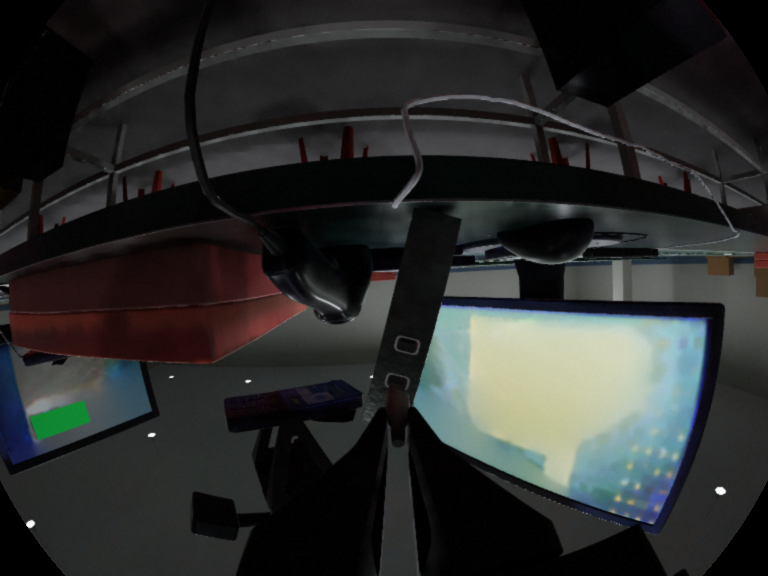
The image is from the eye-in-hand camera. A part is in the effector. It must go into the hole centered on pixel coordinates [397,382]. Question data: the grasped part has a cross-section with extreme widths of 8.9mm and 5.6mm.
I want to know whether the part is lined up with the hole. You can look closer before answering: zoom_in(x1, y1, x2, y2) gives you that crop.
zoom_in(320, 300, 480, 460)
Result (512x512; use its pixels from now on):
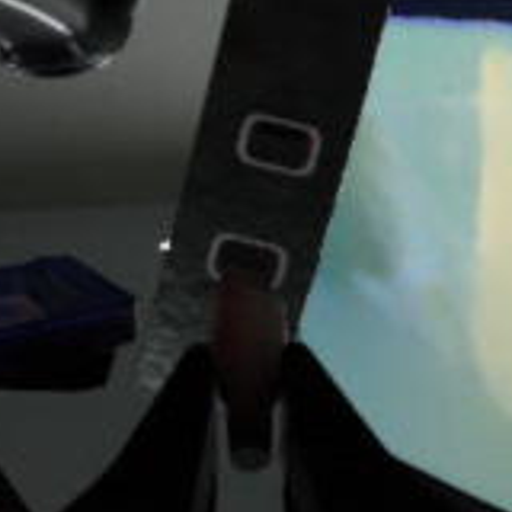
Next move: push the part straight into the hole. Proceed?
No. Swing the part's tail end 8° to the left and 15° nearer to the camera, pivoting on its leading end. Twist it 10° anticlockwise, as seen from its tail end. Move the part 7.7 mm further from the camera. Then slide it straight in.
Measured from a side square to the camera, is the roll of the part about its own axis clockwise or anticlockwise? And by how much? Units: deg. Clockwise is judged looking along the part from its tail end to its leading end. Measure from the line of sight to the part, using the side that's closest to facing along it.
clockwise, 25°
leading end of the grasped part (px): (246, 271)
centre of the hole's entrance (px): (247, 262)
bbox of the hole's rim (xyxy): [214, 238, 280, 285]
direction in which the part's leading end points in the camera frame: [0.02, -0.34, 0.94]
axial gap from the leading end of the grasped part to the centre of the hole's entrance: 22.5 mm
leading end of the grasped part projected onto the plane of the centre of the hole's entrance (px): (257, 217)
